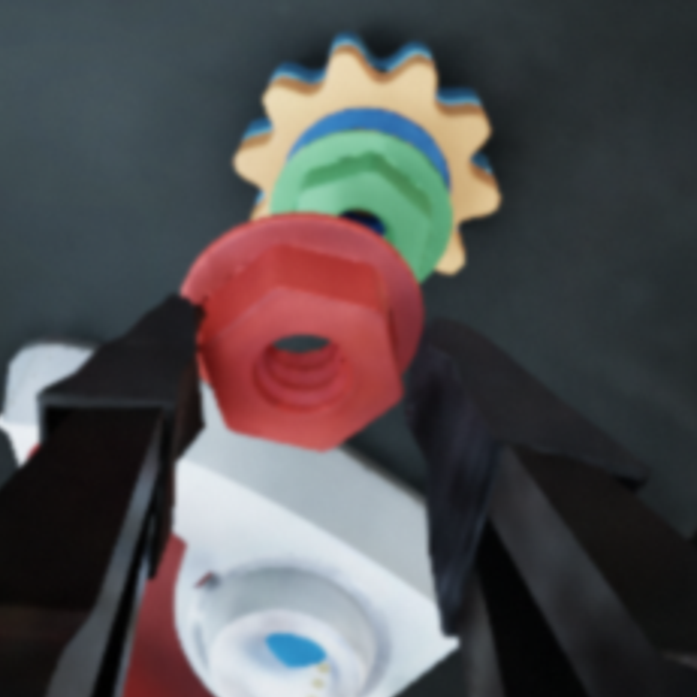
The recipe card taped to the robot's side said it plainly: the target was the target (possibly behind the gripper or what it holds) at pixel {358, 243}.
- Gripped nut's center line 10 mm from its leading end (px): (302, 362)
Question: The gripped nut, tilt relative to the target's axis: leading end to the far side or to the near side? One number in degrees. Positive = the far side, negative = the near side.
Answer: -7
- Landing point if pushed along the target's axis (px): (316, 222)
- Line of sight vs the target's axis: 25°
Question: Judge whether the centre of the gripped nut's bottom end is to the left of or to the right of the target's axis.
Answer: Left
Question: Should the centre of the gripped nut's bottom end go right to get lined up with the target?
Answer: Yes
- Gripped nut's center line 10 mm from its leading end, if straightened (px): (293, 353)
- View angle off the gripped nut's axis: 37°
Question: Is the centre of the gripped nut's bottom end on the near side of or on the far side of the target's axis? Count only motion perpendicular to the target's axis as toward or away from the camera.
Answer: Near side
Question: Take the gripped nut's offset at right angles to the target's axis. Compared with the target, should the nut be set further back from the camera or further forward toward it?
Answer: Further back
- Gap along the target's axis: 32.2 mm
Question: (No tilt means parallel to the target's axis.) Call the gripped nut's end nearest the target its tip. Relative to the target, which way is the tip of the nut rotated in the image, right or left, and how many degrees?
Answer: Left, 7 degrees
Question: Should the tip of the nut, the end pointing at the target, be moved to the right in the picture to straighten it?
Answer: Yes
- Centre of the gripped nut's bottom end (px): (300, 314)
